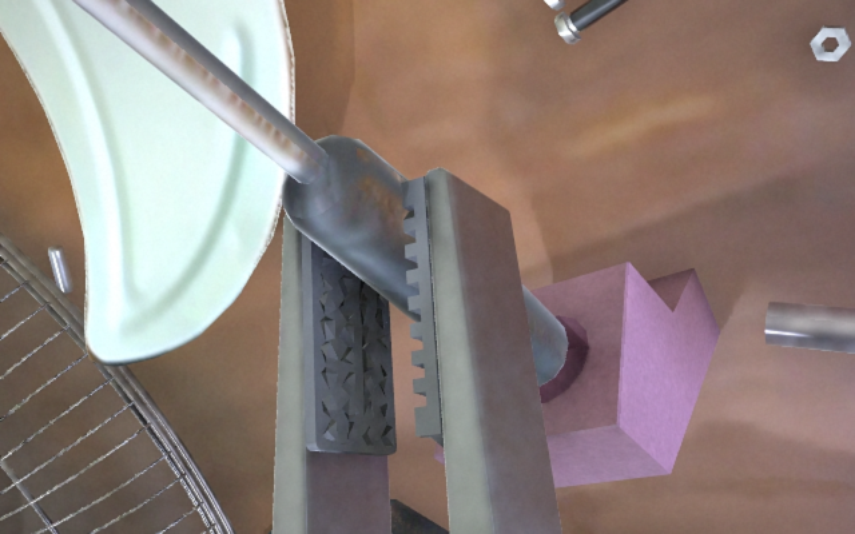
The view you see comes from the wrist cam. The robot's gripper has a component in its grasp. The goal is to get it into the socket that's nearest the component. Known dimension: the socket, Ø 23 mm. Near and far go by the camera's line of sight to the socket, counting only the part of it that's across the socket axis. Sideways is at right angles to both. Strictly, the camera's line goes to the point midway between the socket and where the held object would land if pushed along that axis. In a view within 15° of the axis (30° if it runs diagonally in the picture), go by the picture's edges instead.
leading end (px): [535, 354]
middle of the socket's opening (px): [543, 359]
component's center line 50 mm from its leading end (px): [414, 255]
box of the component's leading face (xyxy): [502, 320, 570, 389]
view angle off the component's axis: 32.3 deg
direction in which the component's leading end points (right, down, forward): [0.52, 0.42, 0.74]
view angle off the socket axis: 46.7 deg
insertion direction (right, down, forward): [0.62, 0.56, 0.55]
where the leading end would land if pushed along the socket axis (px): [543, 361]
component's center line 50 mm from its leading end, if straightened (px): [387, 219]
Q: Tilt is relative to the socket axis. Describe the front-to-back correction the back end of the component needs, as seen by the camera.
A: Leaning away from the camera
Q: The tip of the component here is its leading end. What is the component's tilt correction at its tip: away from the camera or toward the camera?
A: The tip needs 15.0° toward the camera.
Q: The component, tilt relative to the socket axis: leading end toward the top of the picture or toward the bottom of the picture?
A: up
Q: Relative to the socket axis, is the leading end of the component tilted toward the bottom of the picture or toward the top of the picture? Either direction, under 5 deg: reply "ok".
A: ok
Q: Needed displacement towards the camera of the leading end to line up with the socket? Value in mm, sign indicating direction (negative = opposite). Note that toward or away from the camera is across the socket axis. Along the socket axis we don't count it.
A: -0.5
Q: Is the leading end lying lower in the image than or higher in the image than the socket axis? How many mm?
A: lower, 0.4 mm
